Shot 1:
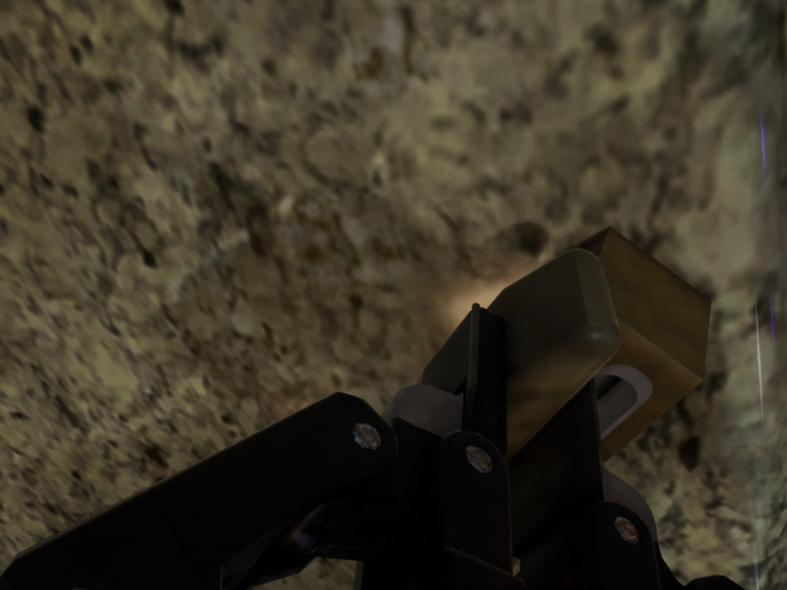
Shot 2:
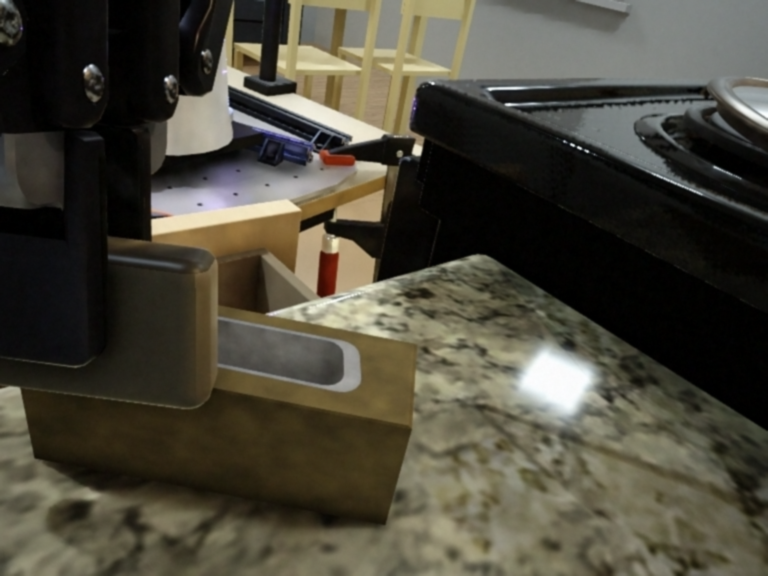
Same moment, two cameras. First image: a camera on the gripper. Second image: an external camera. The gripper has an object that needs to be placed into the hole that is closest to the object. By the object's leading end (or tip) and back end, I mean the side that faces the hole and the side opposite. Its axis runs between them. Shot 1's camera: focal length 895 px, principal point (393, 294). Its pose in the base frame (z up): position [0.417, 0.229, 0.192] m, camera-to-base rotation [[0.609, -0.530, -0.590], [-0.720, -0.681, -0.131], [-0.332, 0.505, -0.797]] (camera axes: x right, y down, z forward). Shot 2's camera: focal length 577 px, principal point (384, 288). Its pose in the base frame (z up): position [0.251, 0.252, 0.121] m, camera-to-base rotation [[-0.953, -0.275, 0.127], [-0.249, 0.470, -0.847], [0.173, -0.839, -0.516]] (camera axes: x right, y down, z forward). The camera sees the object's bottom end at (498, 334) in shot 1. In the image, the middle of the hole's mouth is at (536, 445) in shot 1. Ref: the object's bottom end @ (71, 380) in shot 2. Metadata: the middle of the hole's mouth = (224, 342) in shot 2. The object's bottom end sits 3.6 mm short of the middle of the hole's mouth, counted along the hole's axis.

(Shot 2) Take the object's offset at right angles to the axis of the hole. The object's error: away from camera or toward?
Toward the camera.
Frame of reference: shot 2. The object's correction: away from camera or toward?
Away from the camera.
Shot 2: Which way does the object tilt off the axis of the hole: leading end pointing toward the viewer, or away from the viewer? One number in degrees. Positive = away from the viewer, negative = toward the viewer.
-15
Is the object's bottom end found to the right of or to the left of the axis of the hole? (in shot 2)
left
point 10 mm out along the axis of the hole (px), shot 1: (527, 474)
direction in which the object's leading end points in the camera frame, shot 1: [0.08, -0.57, 0.82]
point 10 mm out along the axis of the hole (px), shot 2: (225, 305)
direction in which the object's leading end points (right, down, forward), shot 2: [-0.10, 0.95, 0.29]
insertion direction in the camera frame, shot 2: [-0.17, 0.84, 0.52]
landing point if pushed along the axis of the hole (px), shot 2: (73, 395)
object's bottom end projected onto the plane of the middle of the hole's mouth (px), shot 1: (502, 325)
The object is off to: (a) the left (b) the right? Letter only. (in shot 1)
a
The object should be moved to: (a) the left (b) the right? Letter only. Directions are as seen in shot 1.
b
